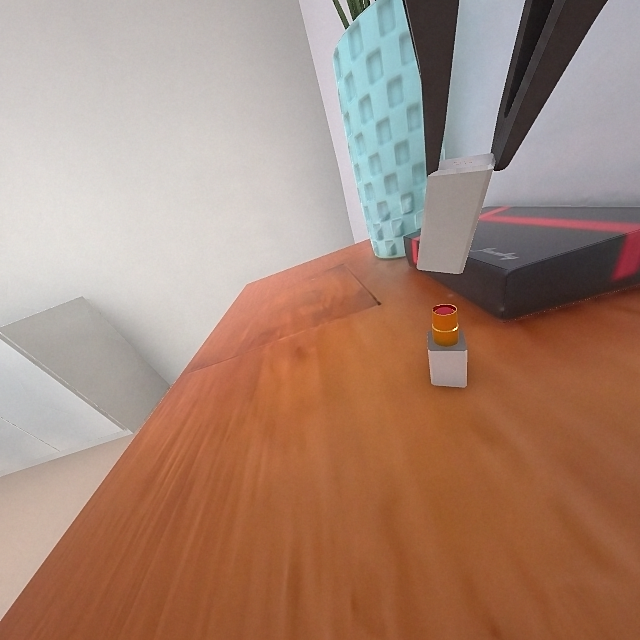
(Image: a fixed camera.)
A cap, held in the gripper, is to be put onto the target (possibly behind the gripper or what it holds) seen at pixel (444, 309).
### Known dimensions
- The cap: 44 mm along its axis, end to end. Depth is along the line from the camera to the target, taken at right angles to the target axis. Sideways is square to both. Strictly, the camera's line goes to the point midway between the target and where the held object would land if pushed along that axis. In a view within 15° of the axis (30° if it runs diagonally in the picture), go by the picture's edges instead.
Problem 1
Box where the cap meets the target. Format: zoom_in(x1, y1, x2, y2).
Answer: zoom_in(360, 160, 550, 350)
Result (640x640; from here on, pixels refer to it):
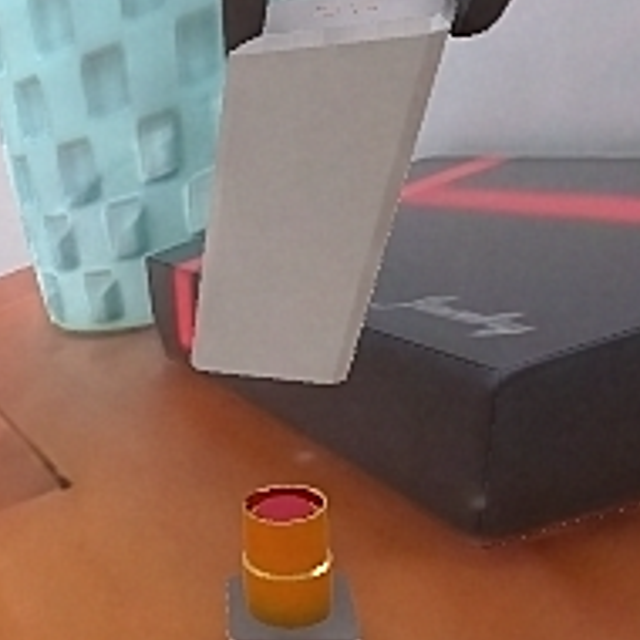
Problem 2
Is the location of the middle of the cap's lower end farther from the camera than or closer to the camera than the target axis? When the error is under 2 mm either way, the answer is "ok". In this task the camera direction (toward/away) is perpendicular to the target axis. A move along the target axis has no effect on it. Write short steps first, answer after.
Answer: Leading end at (276, 341), target at (283, 503)
Gap along the axis ≈ 30.8 mm
Pushed straight on, it lands at (284, 503)
Its miss has a component of 0.4 px farther from the camera
Scale that way ≈ 2.9 px/mm
Offset = 0.4 / 2.9 = 0.1 mm
Answer: ok
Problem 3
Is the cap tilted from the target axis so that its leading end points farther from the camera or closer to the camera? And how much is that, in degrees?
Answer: Farther, 10 deg
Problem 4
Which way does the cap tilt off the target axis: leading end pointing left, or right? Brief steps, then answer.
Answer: Leading end at (276, 341)
30 mm back along its center line: (319, 135)
If it were straight, that would be at (266, 137)
The difference has a component of 53.4 px right
At about 8.98 px/mm, that's 53.4 / 8.98 = 5.9 mm
Its back end leans asin(5.9 / 30) = 11° that way, so its leading end points left
Answer: Left
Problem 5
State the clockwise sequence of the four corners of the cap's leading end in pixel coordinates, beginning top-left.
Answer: (221, 305), (365, 314), (344, 385), (187, 368)
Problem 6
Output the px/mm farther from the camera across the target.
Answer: 2.9
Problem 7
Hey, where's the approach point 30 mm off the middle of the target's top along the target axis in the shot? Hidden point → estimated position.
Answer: (276, 346)
